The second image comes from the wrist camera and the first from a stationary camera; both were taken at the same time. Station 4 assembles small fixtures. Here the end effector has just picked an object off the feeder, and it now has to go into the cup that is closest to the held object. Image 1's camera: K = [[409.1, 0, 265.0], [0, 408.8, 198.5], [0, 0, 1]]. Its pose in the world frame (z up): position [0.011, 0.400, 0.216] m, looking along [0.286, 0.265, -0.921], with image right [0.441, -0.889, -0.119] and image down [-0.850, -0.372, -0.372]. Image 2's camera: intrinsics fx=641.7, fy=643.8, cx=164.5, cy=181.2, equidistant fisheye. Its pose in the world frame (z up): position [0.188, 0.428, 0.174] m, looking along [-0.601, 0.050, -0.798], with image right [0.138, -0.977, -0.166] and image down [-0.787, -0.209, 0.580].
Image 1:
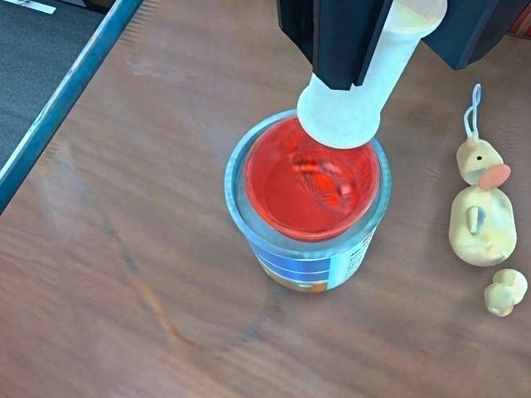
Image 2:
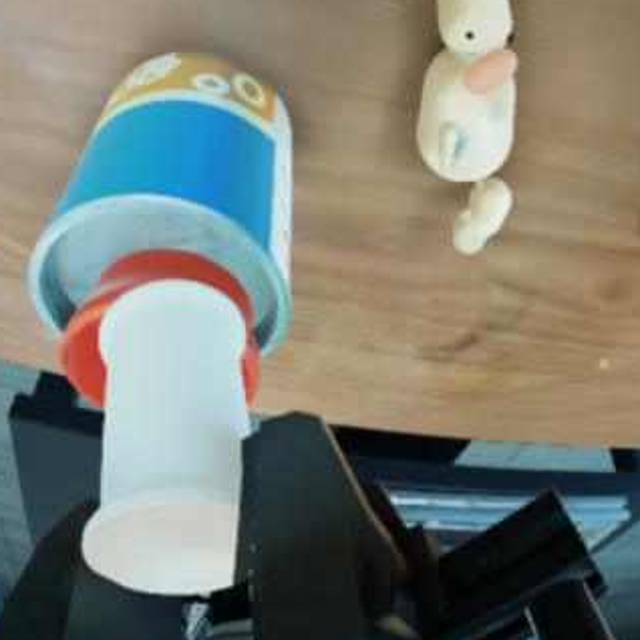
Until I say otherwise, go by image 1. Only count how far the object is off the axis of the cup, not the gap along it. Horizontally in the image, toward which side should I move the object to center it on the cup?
The left.
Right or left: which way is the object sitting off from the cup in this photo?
right
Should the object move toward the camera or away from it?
toward
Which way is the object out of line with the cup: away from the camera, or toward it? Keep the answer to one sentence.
It is out of line away from the camera.
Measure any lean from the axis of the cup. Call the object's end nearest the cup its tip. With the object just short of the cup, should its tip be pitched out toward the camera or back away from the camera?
Back away from the camera
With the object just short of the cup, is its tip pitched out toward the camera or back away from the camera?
Out toward the camera
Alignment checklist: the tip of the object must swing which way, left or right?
right
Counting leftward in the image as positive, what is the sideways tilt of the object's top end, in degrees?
-12°
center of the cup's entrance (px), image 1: (310, 170)
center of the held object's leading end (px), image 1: (337, 114)
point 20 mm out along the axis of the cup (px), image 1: (309, 141)
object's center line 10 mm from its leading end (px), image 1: (345, 95)
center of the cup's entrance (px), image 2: (157, 375)
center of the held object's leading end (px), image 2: (172, 336)
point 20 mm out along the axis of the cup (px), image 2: (141, 449)
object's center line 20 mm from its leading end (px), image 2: (175, 411)
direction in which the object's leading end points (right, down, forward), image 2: [-0.02, -0.47, 0.88]
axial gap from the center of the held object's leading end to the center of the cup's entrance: 5.2 mm
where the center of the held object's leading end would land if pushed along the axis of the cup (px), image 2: (176, 317)
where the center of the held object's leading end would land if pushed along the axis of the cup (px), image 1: (336, 122)
